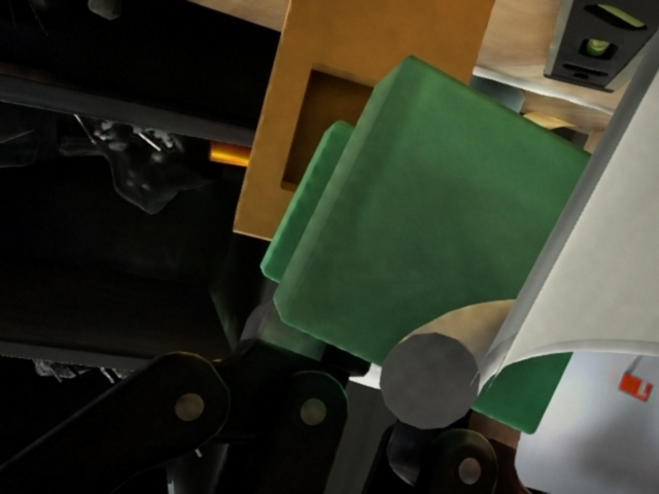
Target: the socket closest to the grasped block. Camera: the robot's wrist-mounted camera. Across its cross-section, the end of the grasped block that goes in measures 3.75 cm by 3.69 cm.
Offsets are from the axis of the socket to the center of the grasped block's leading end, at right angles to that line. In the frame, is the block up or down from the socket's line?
It's down from the line in the frame.

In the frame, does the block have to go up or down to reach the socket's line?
It has to go up in the frame.

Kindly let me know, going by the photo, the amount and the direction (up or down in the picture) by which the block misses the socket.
Down, 19.3 mm

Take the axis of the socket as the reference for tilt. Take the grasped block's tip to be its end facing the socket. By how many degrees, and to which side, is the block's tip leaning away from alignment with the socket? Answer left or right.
2 degrees, left

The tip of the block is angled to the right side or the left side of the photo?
It is angled to the left side.

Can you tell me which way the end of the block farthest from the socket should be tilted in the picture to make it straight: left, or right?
Left

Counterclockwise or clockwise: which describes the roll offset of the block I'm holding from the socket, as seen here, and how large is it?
Clockwise, 12°.

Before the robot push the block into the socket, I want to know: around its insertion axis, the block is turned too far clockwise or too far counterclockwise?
Too far clockwise

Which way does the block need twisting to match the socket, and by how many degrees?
Counterclockwise, 12°

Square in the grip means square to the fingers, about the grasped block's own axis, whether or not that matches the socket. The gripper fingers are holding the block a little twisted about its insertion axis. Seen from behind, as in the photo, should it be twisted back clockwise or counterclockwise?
Counterclockwise

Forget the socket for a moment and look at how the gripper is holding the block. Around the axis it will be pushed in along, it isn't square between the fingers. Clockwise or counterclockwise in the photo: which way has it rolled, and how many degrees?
clockwise, 2 degrees

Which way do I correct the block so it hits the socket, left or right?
right

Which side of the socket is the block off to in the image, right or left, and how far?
Left, 6.1 mm

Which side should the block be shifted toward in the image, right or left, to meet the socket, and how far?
Right, 6.1 mm

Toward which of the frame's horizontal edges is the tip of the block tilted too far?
Toward the bottom edge

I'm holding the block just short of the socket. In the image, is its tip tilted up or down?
Down

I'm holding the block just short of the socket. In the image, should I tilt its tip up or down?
Up
